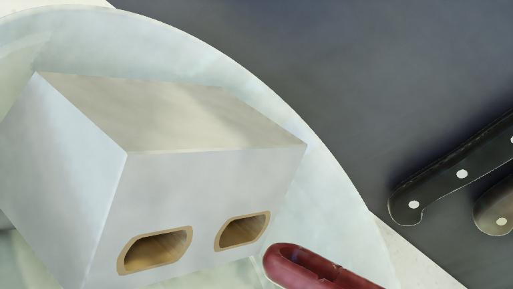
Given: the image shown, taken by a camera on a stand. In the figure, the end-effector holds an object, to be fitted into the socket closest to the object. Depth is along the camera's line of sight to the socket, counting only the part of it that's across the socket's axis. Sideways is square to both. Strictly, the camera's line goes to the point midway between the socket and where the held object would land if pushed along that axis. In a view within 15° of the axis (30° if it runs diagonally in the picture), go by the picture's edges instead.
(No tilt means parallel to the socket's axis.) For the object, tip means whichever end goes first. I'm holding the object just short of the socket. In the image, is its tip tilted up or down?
Down
